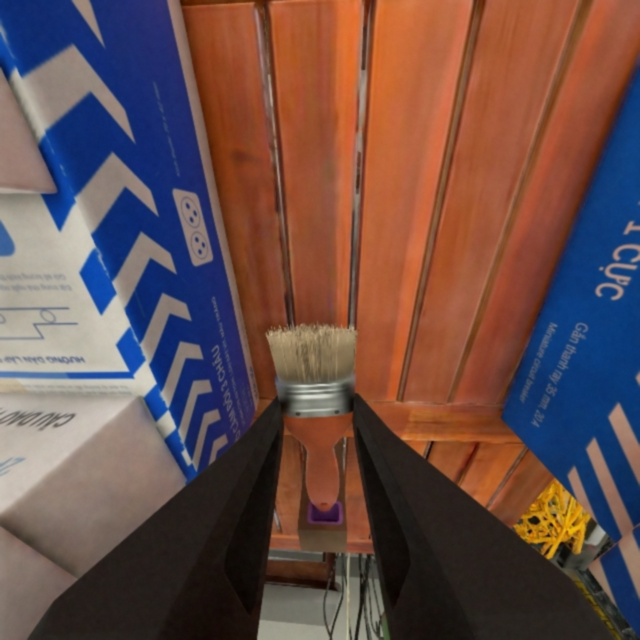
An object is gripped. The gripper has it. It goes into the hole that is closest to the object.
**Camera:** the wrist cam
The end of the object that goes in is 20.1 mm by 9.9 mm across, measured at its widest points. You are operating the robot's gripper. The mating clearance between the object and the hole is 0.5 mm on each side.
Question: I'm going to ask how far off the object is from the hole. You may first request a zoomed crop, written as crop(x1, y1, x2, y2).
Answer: crop(270, 420, 380, 530)
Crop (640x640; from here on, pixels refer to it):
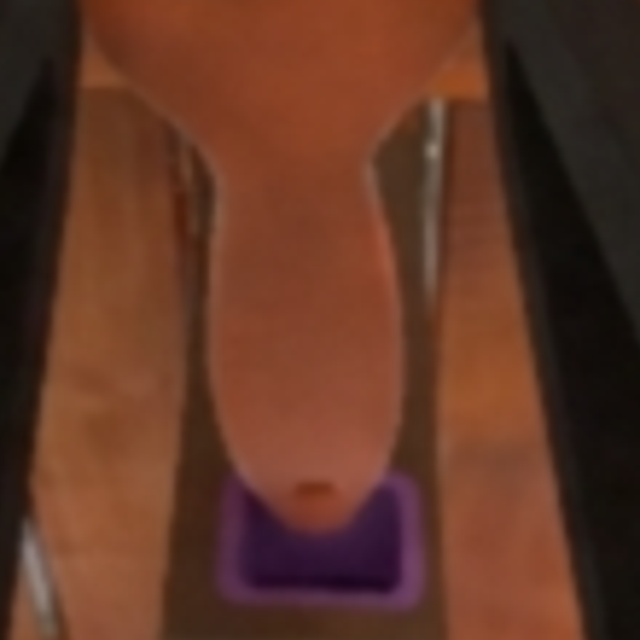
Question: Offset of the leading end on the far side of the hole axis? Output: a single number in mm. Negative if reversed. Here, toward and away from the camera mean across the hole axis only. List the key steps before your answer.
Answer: Leading end at (317, 499), hole at (320, 535)
Gap along the axis ≈ 1.6 mm
Pushed straight in, it lands at (317, 505)
Its miss has a component of 29.7 px away from the camera
Scale that way ≈ 9.59 px/mm
Offset = 29.7 / 9.59 = 3.1 mm
Final answer: 3.1
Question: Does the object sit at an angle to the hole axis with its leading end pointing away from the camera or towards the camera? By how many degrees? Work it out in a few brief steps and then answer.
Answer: If it were straight, the object would be seen about 22° from end-on
It's seen about 18° from end-on
Its rear end leans 22 - 18 = 4° towards the camera, so its leading end points away from the camera
Final answer: away, 4 deg
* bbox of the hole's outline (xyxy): [236, 480, 403, 593]
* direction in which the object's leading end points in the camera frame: [0.04, 0.87, 0.49]
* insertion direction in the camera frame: [0.04, 0.90, 0.43]
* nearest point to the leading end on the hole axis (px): (319, 529)
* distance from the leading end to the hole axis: 3.1 mm
